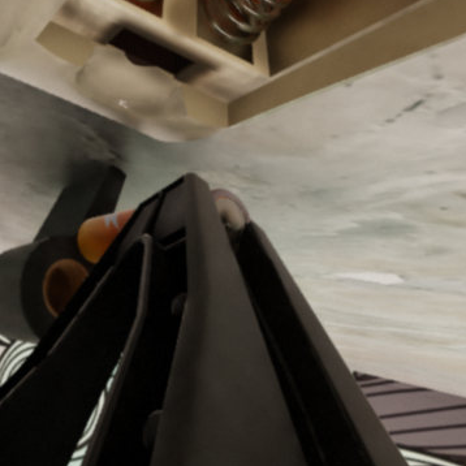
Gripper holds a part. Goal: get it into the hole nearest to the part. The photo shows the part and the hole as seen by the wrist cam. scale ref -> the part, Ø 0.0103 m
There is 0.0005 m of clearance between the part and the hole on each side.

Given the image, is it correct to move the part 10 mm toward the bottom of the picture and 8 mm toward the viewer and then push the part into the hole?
Yes. It's already straight, so go ahead.
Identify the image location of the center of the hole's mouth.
(68, 289)
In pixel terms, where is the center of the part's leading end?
(94, 240)
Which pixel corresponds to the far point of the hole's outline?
(89, 285)
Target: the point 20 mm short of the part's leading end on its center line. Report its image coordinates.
(143, 233)
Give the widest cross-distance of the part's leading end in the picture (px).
45 px
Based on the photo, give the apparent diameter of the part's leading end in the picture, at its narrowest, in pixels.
36 px
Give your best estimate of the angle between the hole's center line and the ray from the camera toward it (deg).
26 deg
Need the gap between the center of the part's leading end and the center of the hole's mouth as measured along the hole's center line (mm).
1 mm
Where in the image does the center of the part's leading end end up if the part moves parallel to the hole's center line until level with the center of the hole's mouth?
(92, 241)
